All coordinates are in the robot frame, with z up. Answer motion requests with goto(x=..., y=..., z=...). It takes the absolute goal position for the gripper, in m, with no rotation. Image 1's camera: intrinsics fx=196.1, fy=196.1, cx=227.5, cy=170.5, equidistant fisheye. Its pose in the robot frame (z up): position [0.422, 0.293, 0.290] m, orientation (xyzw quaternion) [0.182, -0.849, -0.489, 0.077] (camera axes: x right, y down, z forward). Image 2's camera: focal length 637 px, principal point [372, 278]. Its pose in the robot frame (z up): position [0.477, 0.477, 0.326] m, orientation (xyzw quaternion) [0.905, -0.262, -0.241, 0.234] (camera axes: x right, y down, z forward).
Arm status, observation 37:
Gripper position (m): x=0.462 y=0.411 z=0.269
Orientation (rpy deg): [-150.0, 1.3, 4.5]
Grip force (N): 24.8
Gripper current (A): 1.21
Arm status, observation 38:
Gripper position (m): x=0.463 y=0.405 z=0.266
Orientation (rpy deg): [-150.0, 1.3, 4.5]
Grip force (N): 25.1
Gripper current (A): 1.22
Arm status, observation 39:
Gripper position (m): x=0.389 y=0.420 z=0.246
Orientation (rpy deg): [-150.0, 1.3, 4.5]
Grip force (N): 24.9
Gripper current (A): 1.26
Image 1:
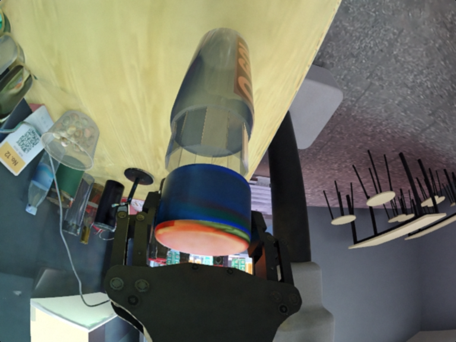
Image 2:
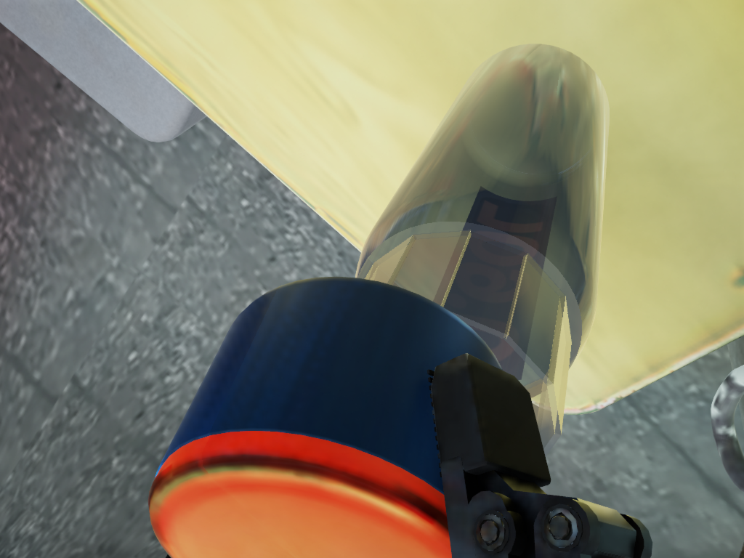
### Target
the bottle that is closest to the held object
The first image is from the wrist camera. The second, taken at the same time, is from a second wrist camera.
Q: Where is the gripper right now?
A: x=0.389 y=0.420 z=0.246
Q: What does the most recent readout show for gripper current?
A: 1.26 A
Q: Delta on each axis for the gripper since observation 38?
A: x=-0.074 y=0.015 z=-0.020
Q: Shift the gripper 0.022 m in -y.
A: goto(x=0.389, y=0.398, z=0.246)
